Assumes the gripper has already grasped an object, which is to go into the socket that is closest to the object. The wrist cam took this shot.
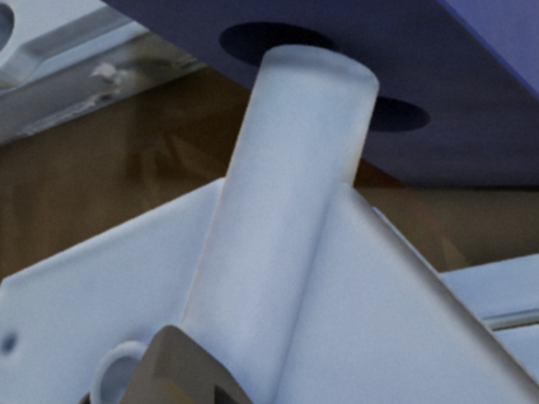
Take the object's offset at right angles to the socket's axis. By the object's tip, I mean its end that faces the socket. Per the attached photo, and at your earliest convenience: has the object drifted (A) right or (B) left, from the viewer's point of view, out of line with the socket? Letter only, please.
A

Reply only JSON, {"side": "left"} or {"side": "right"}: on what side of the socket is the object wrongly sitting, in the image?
{"side": "right"}

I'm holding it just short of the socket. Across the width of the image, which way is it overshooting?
To the right.

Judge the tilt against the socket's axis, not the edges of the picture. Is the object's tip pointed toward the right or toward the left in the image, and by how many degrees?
Toward the right, 7°

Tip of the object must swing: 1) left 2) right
1

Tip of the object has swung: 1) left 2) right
2
